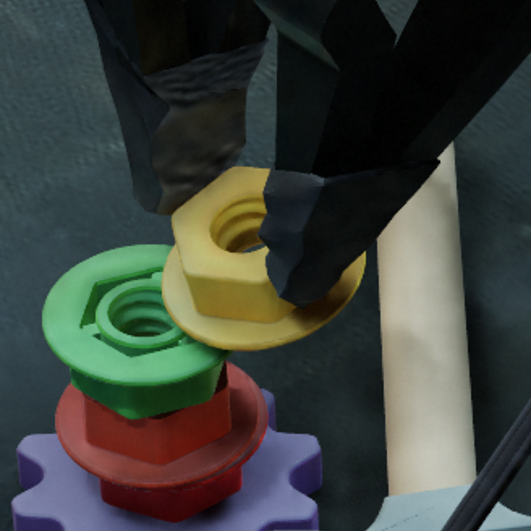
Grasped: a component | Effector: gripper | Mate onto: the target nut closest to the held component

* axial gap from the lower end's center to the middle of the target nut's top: 6.6 mm
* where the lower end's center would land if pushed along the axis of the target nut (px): (266,303)
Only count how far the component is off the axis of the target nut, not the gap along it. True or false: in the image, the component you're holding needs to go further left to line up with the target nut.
True
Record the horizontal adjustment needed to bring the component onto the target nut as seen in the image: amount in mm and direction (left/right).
19.9 mm left
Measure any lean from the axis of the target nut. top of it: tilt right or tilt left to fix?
right
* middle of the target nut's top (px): (145,310)
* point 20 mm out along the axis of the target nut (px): (139,217)
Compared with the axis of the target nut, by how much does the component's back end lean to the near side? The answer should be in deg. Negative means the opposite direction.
6
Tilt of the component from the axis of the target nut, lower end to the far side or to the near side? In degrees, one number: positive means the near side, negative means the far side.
-6
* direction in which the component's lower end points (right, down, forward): [0.23, 0.66, 0.71]
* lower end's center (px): (264,273)
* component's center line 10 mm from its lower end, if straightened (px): (262,227)
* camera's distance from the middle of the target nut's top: 73.9 cm
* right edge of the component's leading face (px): (366,253)
